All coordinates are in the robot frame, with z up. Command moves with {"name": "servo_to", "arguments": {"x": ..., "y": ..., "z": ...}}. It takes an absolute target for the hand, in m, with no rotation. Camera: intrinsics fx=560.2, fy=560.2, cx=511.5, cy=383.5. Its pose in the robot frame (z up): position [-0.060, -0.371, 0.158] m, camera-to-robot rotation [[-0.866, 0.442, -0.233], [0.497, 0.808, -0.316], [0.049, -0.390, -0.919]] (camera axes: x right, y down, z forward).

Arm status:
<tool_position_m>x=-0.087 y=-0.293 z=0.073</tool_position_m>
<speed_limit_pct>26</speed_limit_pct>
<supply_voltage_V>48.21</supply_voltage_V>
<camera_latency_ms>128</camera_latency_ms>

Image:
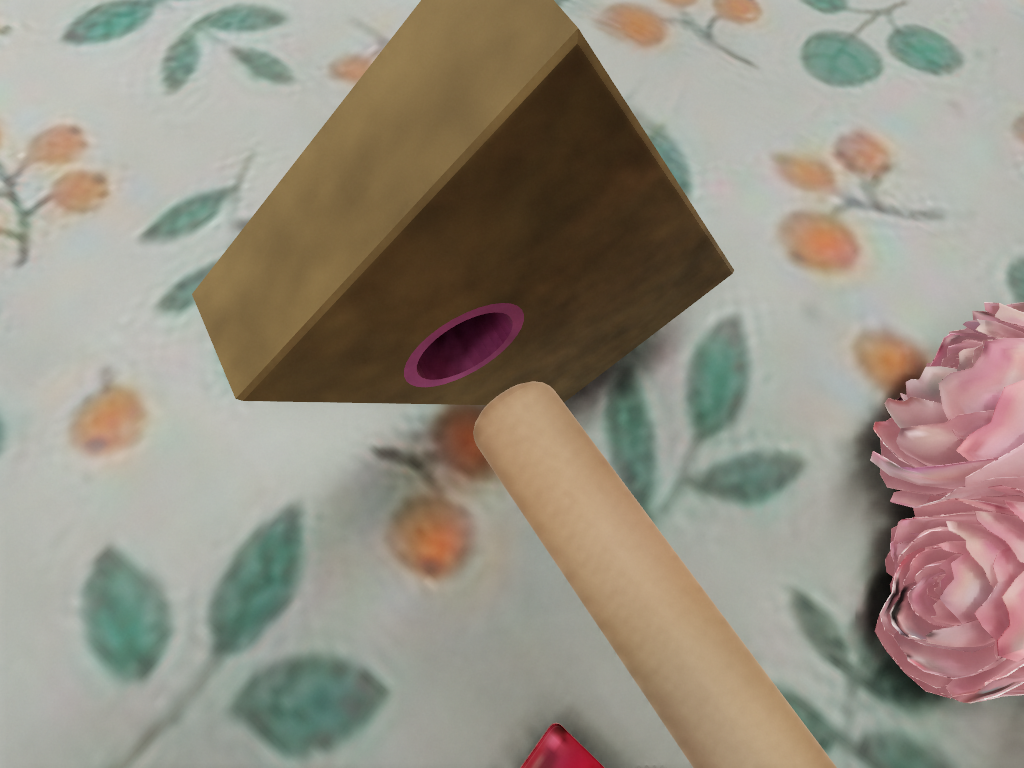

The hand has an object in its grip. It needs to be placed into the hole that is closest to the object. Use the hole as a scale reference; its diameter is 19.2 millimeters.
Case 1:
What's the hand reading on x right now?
-0.087

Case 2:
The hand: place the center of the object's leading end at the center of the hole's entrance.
{"name": "servo_to", "arguments": {"x": -0.087, "y": -0.306, "z": 0.069}}

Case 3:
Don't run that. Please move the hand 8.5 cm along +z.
{"name": "servo_to", "arguments": {"x": -0.087, "y": -0.293, "z": 0.158}}
